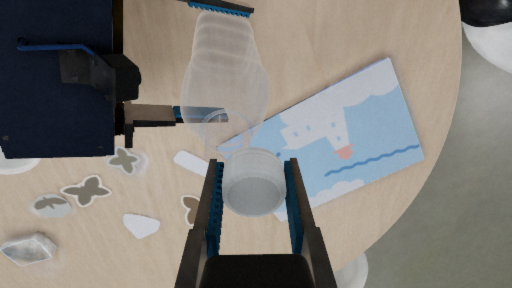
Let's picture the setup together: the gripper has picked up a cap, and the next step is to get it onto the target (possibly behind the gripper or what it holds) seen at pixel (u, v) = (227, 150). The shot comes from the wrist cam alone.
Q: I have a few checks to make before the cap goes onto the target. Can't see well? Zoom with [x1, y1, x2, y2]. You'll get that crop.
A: [170, 80, 330, 240]
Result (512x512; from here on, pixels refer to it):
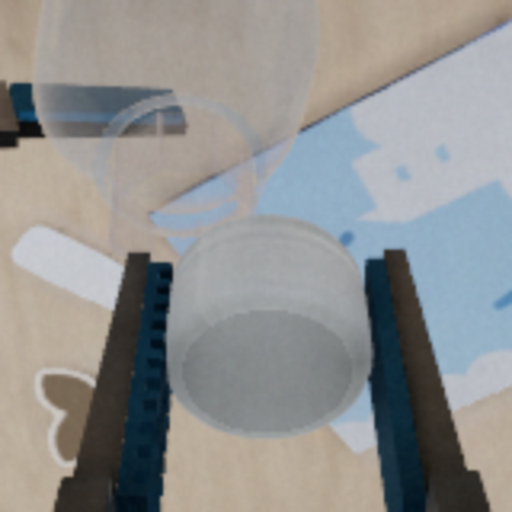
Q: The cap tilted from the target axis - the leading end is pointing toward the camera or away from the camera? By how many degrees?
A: away, 2 degrees
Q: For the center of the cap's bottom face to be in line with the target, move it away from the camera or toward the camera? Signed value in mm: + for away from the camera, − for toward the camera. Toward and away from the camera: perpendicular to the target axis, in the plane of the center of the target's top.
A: -5.1
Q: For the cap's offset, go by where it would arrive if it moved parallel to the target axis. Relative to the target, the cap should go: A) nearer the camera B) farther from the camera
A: A
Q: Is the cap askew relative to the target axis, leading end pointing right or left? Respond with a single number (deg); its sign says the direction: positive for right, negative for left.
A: 5
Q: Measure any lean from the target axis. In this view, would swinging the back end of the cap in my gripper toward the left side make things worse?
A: Yes
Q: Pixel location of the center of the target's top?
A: [182, 225]
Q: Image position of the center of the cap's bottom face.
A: [266, 284]
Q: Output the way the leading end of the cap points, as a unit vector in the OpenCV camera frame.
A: [-0.01, -0.56, 0.83]
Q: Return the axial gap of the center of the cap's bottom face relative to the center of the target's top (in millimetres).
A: 12.6 mm
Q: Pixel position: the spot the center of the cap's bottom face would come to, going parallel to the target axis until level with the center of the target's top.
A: [259, 240]
